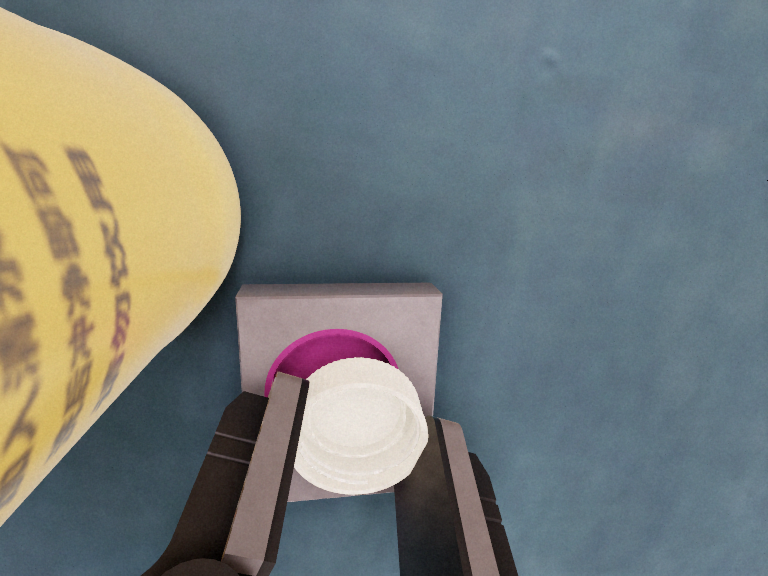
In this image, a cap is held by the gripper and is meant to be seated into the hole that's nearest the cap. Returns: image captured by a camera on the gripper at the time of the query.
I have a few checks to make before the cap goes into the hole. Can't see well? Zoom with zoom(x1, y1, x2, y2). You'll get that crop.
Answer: zoom(190, 256, 510, 576)
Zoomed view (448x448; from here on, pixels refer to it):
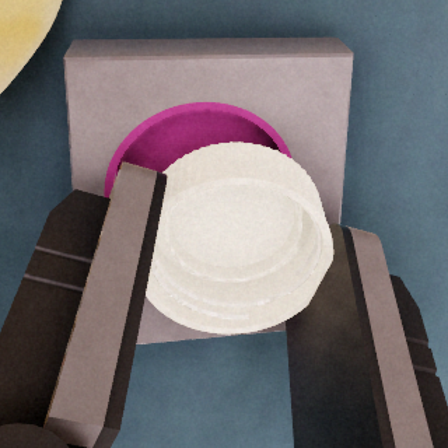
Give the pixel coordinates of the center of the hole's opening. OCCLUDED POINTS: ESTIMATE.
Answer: [202, 190]
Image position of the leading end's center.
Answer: [233, 214]
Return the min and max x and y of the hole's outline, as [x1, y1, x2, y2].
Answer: [113, 110, 288, 264]
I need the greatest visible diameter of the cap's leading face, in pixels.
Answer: 175
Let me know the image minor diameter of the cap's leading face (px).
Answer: 141
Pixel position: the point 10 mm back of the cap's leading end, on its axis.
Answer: [235, 257]
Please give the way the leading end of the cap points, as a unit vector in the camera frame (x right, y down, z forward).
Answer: [-0.08, -0.39, 0.92]
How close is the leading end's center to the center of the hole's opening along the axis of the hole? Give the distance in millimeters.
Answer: 7.3 mm
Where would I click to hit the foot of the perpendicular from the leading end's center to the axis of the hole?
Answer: [204, 213]
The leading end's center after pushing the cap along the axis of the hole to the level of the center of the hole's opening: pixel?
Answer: [229, 191]
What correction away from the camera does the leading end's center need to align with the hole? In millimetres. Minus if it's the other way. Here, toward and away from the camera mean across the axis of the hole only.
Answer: -1.0
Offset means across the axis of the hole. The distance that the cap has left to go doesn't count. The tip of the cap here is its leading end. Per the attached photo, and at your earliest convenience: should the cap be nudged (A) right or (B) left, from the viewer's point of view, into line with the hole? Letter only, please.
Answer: B
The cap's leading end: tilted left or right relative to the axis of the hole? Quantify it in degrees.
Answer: 5° right
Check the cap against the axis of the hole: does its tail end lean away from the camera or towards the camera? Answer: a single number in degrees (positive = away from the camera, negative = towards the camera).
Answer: 6
